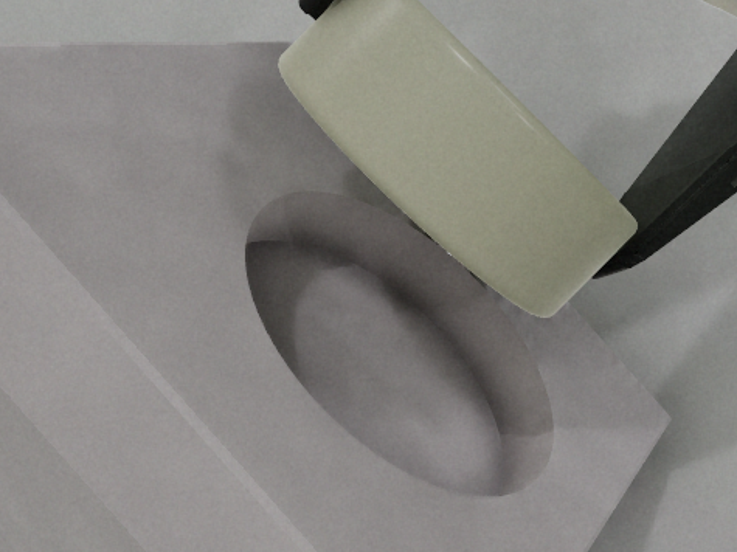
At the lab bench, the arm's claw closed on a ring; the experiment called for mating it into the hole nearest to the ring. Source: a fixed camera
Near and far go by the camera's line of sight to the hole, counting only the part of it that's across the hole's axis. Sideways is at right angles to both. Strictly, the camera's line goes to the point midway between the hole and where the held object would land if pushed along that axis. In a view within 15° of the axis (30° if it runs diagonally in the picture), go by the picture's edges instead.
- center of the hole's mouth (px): [414, 335]
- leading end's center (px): [417, 194]
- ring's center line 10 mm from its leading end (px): [471, 140]
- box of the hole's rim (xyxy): [245, 191, 553, 496]
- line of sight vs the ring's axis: 84 deg
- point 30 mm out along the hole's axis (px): [567, 190]
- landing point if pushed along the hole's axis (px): [349, 262]
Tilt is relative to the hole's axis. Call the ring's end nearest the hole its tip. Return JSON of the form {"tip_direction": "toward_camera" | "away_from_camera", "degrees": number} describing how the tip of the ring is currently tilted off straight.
{"tip_direction": "toward_camera", "degrees": 18}
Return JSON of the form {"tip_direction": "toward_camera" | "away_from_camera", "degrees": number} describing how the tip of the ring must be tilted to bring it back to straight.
{"tip_direction": "away_from_camera", "degrees": 18}
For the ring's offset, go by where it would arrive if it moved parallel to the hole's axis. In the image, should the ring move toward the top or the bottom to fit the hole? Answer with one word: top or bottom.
bottom
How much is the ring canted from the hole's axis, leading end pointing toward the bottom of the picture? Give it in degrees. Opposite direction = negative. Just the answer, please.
1
